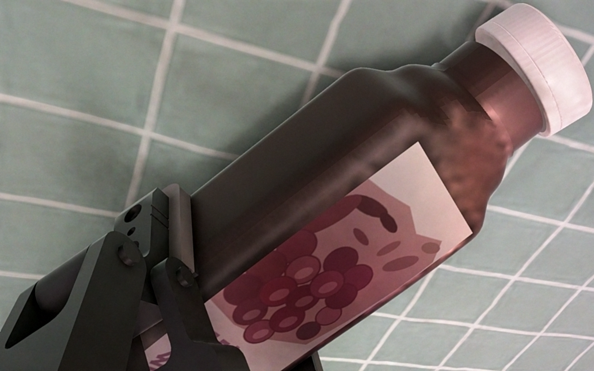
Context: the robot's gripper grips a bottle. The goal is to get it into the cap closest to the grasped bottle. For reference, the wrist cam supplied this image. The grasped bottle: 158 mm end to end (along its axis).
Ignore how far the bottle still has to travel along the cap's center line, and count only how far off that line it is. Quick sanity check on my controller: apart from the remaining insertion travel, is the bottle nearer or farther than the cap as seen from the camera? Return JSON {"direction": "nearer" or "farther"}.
{"direction": "nearer"}

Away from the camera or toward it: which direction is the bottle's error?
Toward the camera.

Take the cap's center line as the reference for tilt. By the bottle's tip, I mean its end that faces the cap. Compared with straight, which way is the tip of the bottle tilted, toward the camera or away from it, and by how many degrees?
Away from the camera, 8°

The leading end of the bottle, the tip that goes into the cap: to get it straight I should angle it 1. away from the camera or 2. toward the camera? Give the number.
2

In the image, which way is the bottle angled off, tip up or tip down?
Tip up

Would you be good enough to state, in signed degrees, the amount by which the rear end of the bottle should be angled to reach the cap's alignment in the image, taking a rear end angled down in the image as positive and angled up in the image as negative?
-6°
